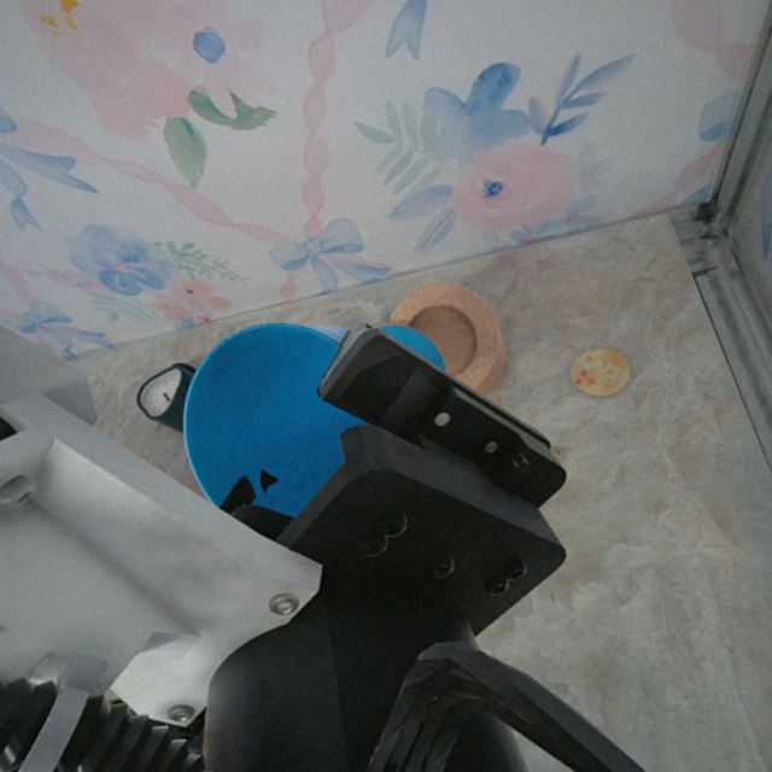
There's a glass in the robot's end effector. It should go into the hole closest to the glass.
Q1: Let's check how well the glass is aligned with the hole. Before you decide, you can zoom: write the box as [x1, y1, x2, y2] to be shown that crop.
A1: [70, 120, 530, 580]
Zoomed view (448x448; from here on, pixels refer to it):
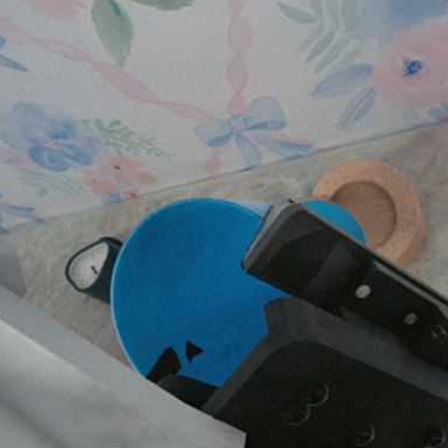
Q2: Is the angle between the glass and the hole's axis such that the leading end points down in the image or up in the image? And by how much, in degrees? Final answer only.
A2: Down, 3°
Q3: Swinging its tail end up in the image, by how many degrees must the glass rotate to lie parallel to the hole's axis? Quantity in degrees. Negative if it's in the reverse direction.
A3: -3
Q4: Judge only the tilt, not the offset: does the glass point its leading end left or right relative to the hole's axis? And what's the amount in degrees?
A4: Left, 5°
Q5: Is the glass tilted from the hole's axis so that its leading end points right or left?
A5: Left
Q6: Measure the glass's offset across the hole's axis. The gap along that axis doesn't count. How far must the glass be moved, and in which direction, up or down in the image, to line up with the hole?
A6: 9.4 mm up
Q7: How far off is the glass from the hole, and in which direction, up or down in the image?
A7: 9.4 mm down
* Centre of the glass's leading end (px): (316, 251)
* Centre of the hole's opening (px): (360, 216)
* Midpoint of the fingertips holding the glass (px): (235, 284)
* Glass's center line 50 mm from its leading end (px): (296, 261)
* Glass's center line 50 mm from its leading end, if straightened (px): (290, 265)
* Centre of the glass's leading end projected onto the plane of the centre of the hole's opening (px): (365, 225)
